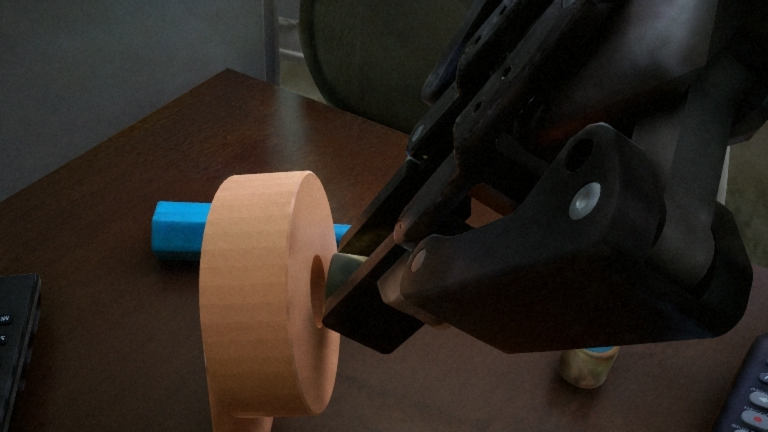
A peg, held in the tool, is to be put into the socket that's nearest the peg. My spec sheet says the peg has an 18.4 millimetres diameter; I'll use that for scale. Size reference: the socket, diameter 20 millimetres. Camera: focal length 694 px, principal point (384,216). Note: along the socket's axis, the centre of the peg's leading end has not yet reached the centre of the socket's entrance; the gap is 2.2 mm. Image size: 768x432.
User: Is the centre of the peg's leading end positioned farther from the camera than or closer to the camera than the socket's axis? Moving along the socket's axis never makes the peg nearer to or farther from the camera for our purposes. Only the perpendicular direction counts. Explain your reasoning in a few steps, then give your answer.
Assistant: Leading end at (328,285), socket at (318,290)
Gap along the axis ≈ 2.2 mm
Pushed straight in, it lands at (320,285)
Its miss has a component of 2.3 px farther from the camera
Scale that way ≈ 0.77 px/mm
Offset = 2.3 / 0.77 = 3.0 mm
Final answer: farther
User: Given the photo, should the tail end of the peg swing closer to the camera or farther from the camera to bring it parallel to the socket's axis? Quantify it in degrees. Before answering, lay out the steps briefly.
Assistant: Leading end at (328,285)
10 mm back along its center line: (364,290)
If it were straight, that would be at (364,283)
The difference has a component of 0.6 px farther from the camera
At about 0.54 px/mm, that's 0.6 / 0.54 = 1.1 mm
Its tail end leans asin(1.1 / 10) = 6° that way, so its leading end points closer to the camera
Final answer: closer, 6°
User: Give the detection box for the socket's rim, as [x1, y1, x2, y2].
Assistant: [310, 254, 326, 327]
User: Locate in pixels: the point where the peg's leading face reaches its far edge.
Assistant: (331,284)
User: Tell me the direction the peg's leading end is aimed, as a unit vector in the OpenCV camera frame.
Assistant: [-0.99, -0.14, 0.03]
